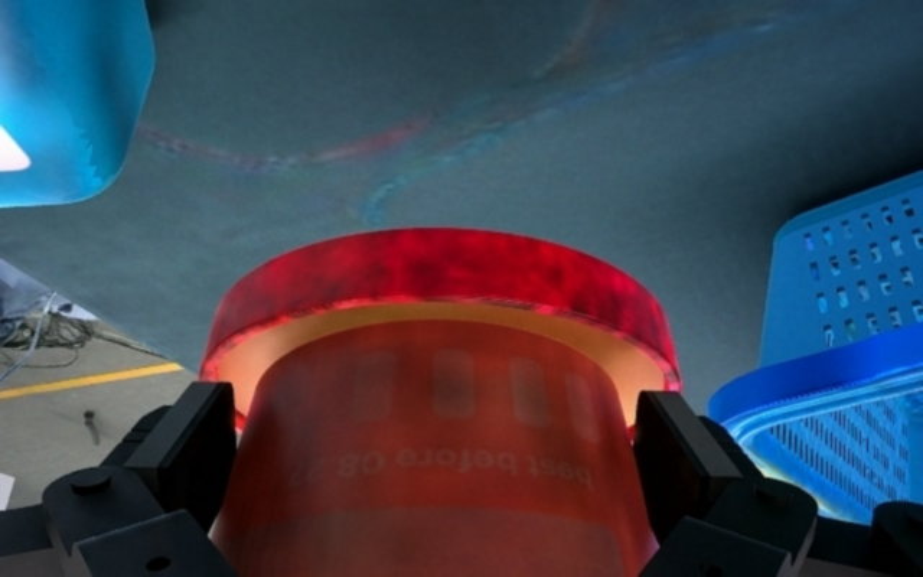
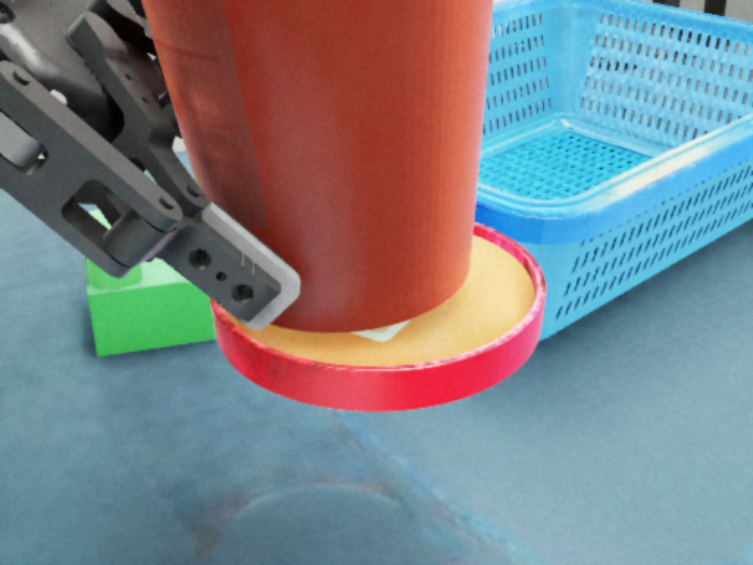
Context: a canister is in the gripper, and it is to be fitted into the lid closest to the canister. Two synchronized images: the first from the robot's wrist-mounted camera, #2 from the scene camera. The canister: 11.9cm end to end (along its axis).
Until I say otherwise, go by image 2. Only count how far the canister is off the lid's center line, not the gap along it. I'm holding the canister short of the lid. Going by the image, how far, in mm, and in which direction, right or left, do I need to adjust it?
9.9 mm, right

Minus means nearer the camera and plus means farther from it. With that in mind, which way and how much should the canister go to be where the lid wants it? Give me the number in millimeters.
+1.2 mm

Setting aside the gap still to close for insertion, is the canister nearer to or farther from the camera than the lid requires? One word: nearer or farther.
nearer

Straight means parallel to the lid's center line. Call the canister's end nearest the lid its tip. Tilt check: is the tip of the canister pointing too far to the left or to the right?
right
